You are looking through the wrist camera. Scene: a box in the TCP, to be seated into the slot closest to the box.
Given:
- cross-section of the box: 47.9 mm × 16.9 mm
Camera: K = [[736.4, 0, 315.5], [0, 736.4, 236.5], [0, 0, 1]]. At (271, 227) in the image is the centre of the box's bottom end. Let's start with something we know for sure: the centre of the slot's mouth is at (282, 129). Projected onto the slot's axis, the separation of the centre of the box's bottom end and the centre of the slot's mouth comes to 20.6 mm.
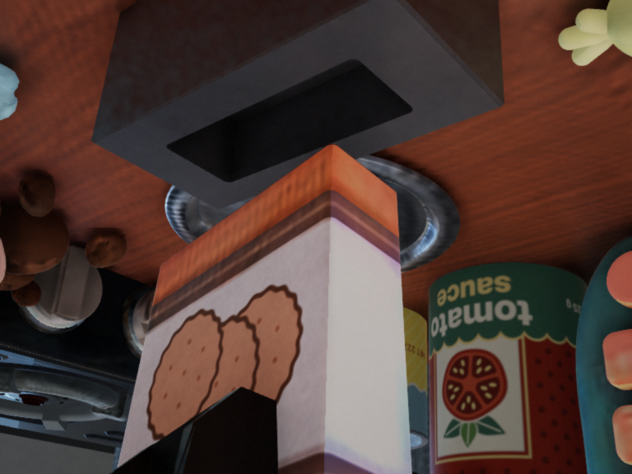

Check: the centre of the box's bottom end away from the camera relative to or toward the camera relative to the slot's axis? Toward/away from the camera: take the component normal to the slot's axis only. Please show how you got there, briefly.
Leading end at (271, 227), slot at (282, 129)
Gap along the axis ≈ 20.6 mm
Pushed straight in, it lands at (280, 134)
Its miss has a component of 5.5 px away from the camera
Scale that way ≈ 2.77 px/mm
Offset = 5.5 / 2.77 = 2.0 mm
Answer: Away
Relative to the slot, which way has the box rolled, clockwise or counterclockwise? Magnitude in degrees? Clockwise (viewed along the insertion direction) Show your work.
Across its leading end, its midline runs from (237, 205) to (304, 249)
Matched to the slot, that would run from (240, 203) to (300, 250)
So it's rolled about 6° counterclockwise
Answer: Counterclockwise, 6°
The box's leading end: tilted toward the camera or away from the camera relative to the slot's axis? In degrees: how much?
Away, 15°
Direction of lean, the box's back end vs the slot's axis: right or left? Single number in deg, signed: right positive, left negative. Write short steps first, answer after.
Leading end at (271, 227)
30 mm back along its center line: (258, 368)
If it were straight, that would be at (256, 386)
The difference has a component of 0.4 px right
At about 6.06 px/mm, that's 0.4 / 6.06 = 0.1 mm
Its back end leans asin(0.1 / 30) = 0° that way
Answer: 0
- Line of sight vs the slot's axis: 57°
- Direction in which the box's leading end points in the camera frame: [0.03, -0.76, 0.65]
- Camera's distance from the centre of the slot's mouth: 14.6 cm
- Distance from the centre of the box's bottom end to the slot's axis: 2.0 mm
